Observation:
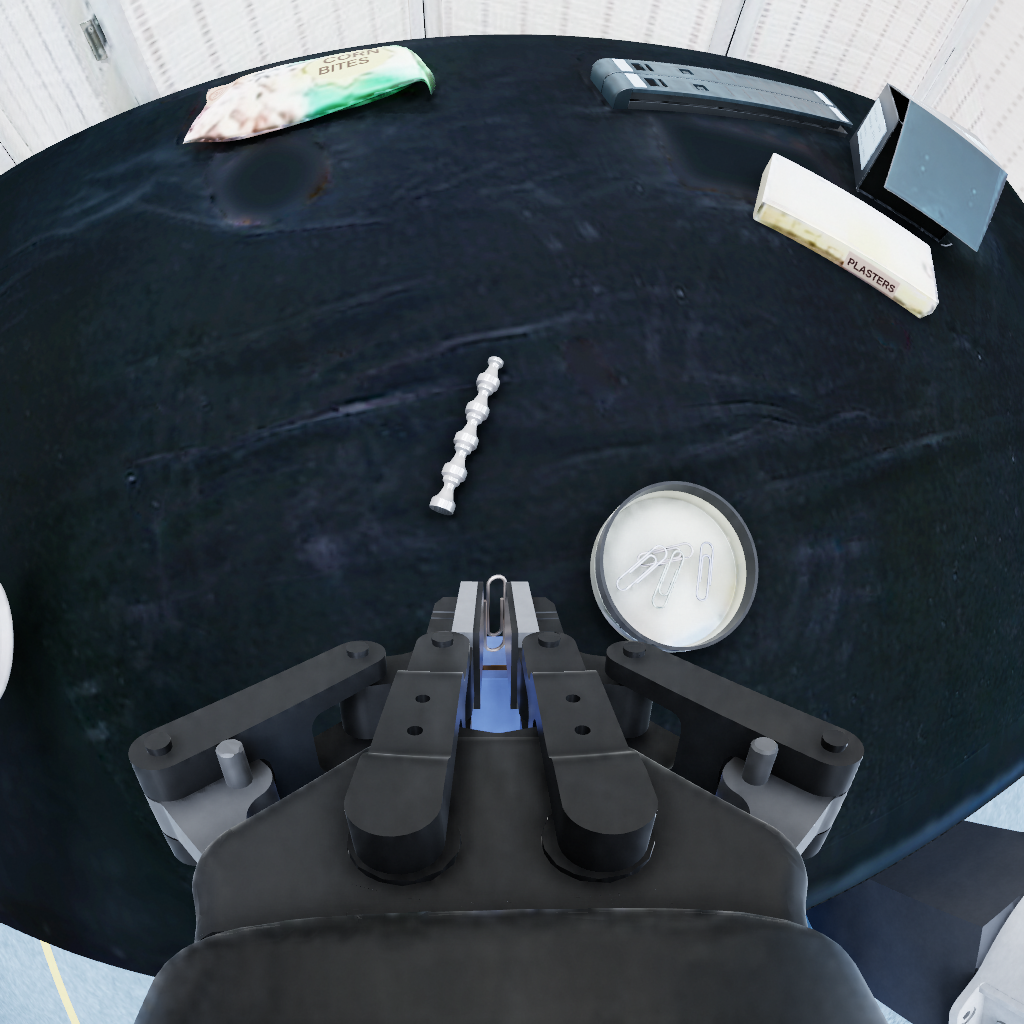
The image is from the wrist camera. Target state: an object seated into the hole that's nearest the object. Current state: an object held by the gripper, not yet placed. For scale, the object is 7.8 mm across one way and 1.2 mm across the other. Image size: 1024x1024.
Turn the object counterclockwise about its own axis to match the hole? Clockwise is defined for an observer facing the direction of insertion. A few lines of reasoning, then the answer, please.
Across its leading end, its midline runs from (486, 653) to (503, 649)
Matched to the hole, that would run from (485, 651) to (503, 651)
So it's rolled about 20° counterclockwise
=> No
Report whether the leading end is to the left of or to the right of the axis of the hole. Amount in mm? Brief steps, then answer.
Leading end at (494, 651), hole at (495, 667)
Gap along the axis ≈ 8.0 mm
Pushed straight in, it lands at (494, 672)
Its miss has a component of 1.3 px left
Scale that way ≈ 3.03 px/mm
Offset = 1.3 / 3.03 = 0.4 mm
=> Left, 0.4 mm
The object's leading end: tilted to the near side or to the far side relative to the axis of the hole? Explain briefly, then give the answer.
If it were straight, the object would be seen about 62° from end-on
It's seen about 52° from end-on
Its back end leans 62 - 52 = 10° to the near side, so its leading end points to the far side
=> Far side
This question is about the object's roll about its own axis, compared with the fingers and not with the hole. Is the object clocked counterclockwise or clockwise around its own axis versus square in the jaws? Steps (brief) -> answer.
Across its leading end, its midline runs from (486, 653) to (503, 649)
Square in the fingers, that would run from (485, 651) to (503, 651)
So it's rolled about 21° counterclockwise
=> Counterclockwise
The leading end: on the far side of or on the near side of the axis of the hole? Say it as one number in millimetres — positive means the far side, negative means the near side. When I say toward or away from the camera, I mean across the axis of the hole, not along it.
-3.3
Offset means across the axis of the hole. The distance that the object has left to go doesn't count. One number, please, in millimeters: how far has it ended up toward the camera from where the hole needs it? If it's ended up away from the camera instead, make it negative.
+3.3 mm
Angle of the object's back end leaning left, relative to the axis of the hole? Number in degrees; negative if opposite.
0
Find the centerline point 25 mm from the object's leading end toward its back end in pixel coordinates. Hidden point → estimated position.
(495, 585)
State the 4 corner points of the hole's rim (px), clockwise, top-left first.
(481, 665), (510, 665), (510, 669), (481, 670)
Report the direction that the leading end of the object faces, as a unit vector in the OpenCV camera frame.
[-0.02, 0.92, 0.38]
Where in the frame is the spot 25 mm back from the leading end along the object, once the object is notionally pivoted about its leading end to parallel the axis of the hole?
(495, 579)
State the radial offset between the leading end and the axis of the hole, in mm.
3.3 mm
